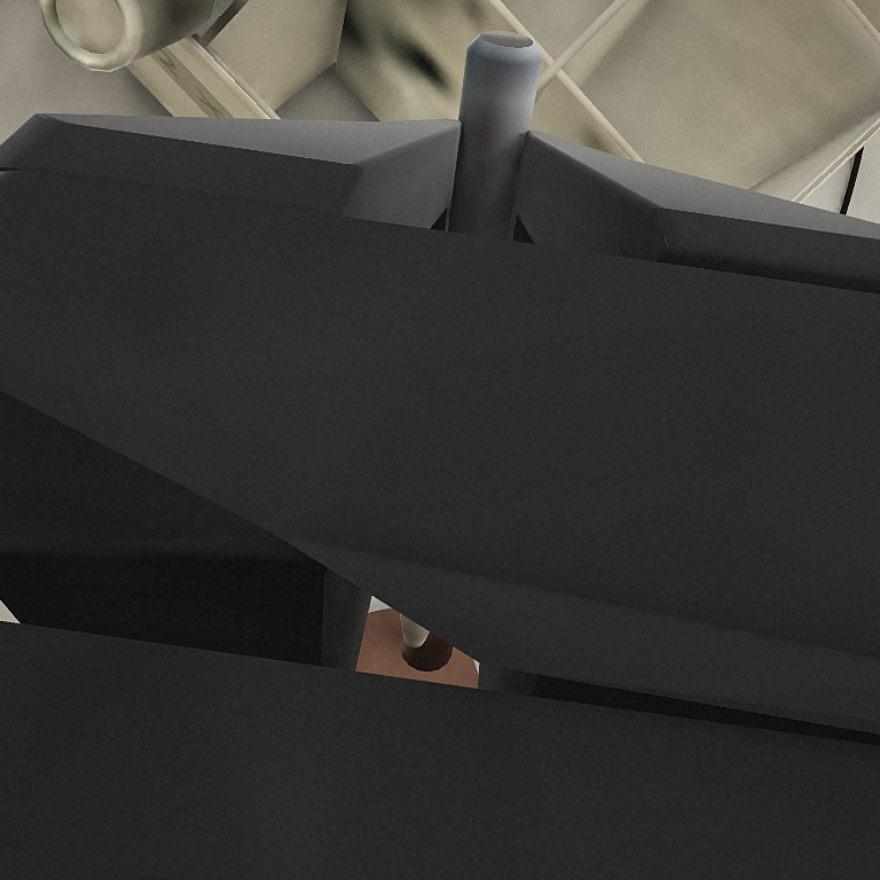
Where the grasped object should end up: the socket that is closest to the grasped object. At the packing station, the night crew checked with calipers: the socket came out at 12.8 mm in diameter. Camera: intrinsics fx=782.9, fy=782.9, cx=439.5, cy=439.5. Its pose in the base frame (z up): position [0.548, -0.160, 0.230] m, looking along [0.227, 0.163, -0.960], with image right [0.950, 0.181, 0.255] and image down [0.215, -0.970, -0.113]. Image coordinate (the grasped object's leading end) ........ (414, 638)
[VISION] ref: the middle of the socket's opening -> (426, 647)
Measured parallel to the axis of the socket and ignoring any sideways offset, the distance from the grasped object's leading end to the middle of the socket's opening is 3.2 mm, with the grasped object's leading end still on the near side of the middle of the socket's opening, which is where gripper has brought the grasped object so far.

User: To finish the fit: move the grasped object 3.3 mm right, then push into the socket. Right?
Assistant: No. Swing the grasped object's rear end 5° closer to the camera, pivoting on its leading end. Then make that move, and guide it straight in.

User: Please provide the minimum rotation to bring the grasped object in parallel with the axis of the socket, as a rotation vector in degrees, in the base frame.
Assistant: [5, 0, 1]

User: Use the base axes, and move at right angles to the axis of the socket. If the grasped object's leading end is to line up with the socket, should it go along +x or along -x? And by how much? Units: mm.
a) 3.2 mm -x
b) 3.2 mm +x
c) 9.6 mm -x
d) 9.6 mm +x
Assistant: b

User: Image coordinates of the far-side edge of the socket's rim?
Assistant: (430, 623)

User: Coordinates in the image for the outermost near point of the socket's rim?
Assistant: (422, 671)

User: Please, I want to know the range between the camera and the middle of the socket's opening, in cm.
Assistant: 19.8 cm

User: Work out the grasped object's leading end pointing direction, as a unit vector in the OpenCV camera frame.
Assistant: [-0.11, 0.73, 0.67]

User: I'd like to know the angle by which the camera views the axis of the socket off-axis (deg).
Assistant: 28°

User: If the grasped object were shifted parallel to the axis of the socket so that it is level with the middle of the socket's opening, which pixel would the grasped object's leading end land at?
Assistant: (413, 644)

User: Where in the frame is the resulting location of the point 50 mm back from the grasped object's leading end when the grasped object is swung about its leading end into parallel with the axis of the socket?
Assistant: (433, 513)
